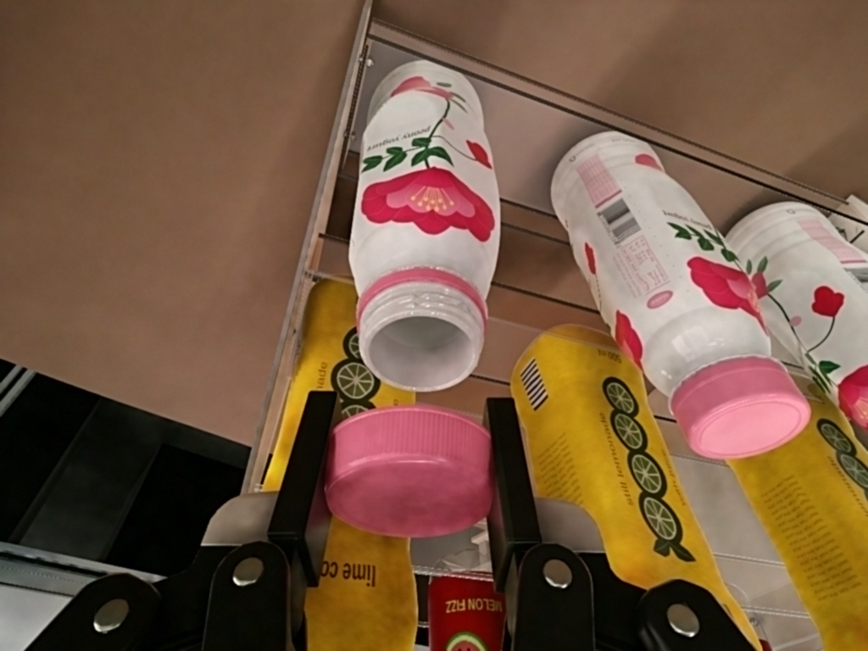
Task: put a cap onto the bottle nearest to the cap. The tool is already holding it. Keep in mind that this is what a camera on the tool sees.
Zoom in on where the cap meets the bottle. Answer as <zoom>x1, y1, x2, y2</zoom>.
<zoom>220, 210, 560, 550</zoom>
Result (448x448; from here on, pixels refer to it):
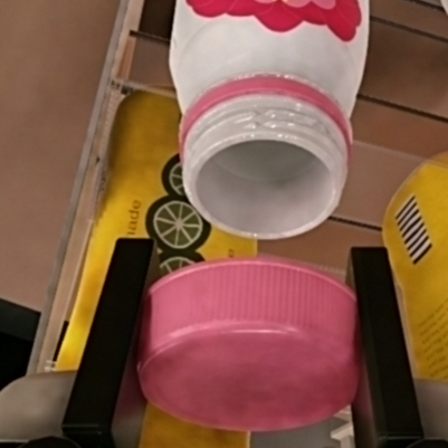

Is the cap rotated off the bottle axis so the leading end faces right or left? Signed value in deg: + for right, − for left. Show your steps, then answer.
Leading end at [252, 323]
10 mm back along its center line: [250, 376]
If it were straight, that would be at [250, 375]
The difference has a component of 0.5 px left
At about 5.88 px/mm, that's 0.5 / 5.88 = 0.1 mm
Its back end leans asin(0.1 / 10) = 1° that way, so its leading end points right
Answer: 1

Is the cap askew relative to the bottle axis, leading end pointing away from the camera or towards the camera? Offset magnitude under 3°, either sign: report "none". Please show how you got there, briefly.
If it were straight, the cap would be seen about 58° from end-on
It's seen about 60° from end-on
Its back end leans 60 - 58 = 2° away from the camera, so its leading end points towards the camera
Answer: none
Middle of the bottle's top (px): [264, 191]
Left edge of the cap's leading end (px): [138, 321]
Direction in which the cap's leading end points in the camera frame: [0.00, -0.70, 0.72]
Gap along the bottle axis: 33.8 mm
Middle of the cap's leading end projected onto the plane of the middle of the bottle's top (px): [256, 189]
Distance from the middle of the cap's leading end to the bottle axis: 1.9 mm
